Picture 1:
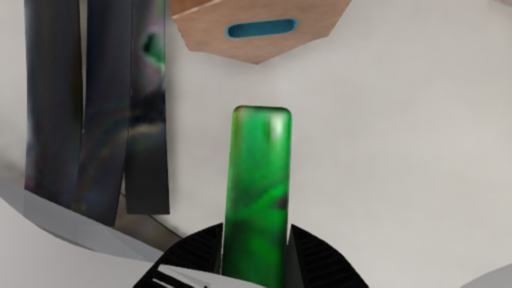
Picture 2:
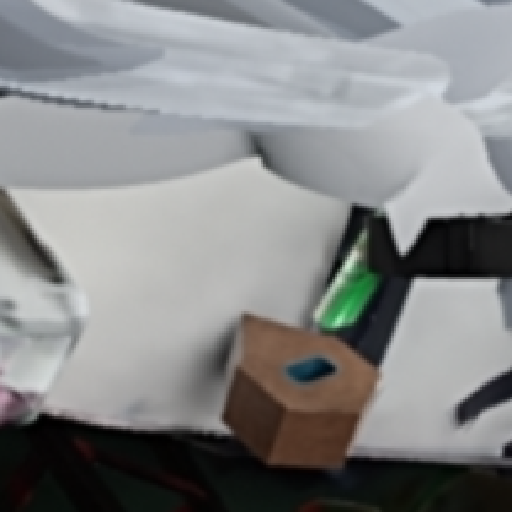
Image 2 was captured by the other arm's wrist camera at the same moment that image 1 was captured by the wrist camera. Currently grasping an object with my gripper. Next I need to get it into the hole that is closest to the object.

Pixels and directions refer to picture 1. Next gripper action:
Tilt the object's back end 11° right and 6° to the far side, pivoting on its leading end. Turn it 6° clockwise, as seen from its back end. Shift the object 3.1 mm right. Then guide it straight in.
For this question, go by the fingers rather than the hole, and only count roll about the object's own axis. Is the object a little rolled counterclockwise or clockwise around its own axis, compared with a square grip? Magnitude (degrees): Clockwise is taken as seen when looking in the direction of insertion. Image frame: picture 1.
7° counterclockwise
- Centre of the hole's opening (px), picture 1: (261, 28)
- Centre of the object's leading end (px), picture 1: (262, 107)
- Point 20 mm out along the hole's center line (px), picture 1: (267, 79)
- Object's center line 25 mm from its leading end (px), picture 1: (258, 172)
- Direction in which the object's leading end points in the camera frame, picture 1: [0.07, -0.99, 0.14]
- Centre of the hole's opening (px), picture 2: (311, 369)
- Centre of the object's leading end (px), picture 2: (331, 322)
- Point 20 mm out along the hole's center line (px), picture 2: (321, 340)
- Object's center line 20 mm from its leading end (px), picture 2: (350, 292)
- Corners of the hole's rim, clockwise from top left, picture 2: (281, 368), (321, 355), (341, 371), (300, 385)
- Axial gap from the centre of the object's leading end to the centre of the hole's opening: 30.7 mm
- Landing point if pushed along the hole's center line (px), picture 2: (315, 368)
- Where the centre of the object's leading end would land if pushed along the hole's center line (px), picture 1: (253, 29)
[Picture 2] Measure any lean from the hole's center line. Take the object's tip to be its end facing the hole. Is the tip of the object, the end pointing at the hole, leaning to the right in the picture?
No
